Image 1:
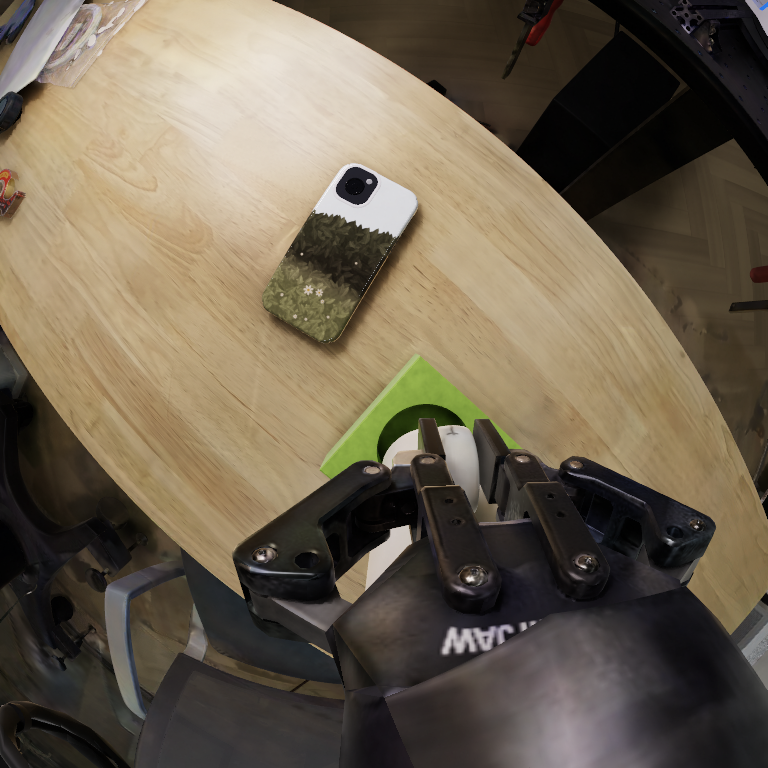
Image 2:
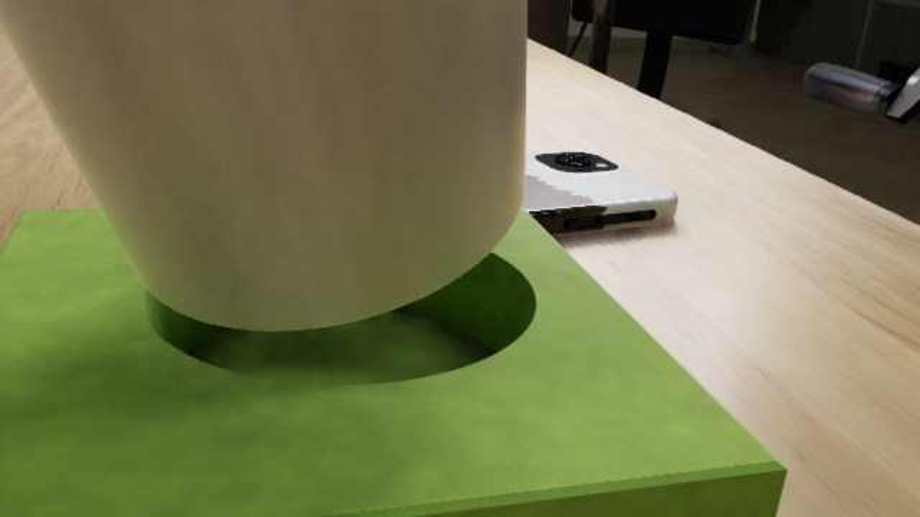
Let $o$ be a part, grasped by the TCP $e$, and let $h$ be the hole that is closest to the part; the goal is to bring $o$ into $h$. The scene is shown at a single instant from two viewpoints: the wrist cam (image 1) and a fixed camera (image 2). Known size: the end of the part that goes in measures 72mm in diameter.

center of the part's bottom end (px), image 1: x=429, y=466
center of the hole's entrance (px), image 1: x=424, y=451
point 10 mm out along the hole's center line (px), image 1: x=426, y=455
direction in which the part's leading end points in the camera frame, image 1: [0.01, -0.42, 0.91]
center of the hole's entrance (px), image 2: x=345, y=286
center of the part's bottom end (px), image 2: x=331, y=206
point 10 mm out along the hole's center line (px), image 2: x=346, y=237
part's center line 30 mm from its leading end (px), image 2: x=291, y=46
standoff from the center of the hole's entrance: 1.82 cm
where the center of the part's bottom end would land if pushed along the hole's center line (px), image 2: x=331, y=299
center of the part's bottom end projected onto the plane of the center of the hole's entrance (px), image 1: x=426, y=458
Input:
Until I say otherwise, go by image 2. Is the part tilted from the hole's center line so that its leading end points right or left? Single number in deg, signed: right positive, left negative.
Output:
12
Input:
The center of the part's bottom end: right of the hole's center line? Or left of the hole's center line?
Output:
left
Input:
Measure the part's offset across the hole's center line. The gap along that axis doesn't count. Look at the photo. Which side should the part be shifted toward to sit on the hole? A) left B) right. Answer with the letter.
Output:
B
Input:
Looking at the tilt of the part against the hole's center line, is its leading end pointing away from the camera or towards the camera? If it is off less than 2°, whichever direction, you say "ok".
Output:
away
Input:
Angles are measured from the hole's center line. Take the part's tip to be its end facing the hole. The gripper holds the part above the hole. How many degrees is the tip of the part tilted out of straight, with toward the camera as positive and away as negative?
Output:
-13°
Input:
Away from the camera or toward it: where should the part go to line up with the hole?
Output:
Away from it
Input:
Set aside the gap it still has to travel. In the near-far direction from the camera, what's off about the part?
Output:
It's too near the camera.
